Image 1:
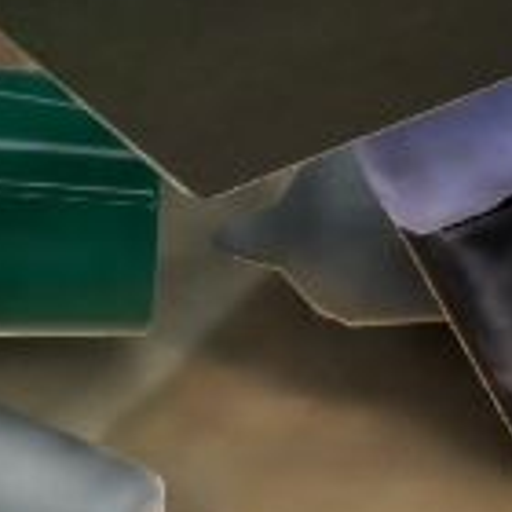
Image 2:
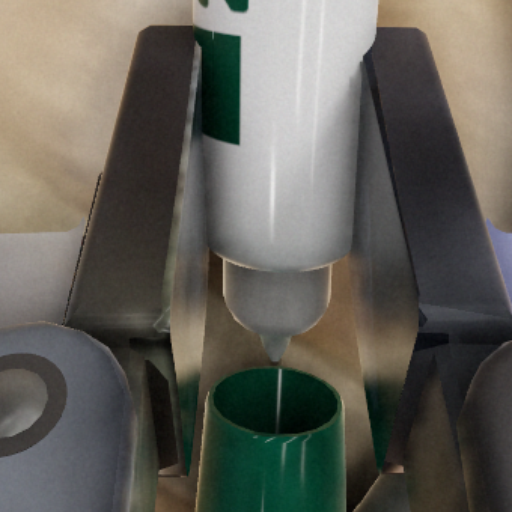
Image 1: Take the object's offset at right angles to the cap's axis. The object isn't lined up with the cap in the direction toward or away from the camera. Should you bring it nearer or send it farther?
Nearer

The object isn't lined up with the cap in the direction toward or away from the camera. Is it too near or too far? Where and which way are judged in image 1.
Too far

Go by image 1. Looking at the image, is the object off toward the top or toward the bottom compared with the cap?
It's off toward the bottom of the image.

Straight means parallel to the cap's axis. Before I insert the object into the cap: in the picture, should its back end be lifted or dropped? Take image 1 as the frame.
Dropped

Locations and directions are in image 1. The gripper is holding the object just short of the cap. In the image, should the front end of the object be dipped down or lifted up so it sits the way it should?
up

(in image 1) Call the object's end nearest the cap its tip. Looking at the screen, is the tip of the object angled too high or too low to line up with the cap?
Too low

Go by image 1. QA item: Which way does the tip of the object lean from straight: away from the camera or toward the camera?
The tip leans 4.3° away from the camera.
